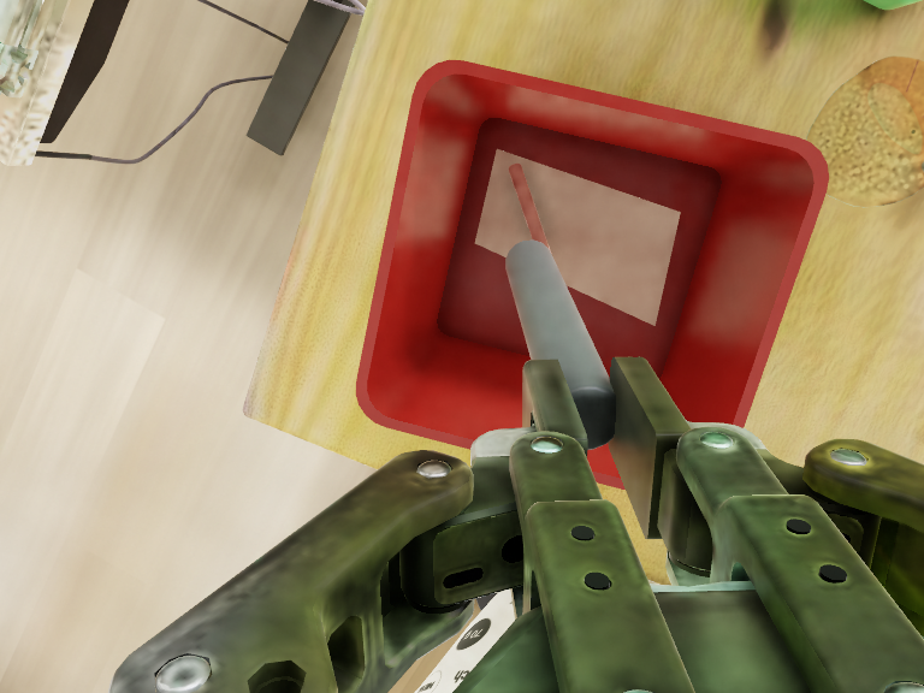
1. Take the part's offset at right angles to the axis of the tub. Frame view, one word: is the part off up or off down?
up
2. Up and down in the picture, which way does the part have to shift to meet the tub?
Down
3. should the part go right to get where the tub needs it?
yes
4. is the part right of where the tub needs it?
no
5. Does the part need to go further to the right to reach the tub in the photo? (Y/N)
Y
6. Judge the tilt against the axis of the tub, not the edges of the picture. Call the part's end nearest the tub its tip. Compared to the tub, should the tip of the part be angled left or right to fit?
Right.
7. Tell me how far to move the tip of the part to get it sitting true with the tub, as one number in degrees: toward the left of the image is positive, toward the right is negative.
-9°
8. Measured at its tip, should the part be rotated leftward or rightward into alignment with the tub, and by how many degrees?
Rightward, 9°
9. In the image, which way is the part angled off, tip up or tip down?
Tip up
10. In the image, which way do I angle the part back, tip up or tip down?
Tip down
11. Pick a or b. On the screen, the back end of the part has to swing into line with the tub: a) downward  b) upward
b
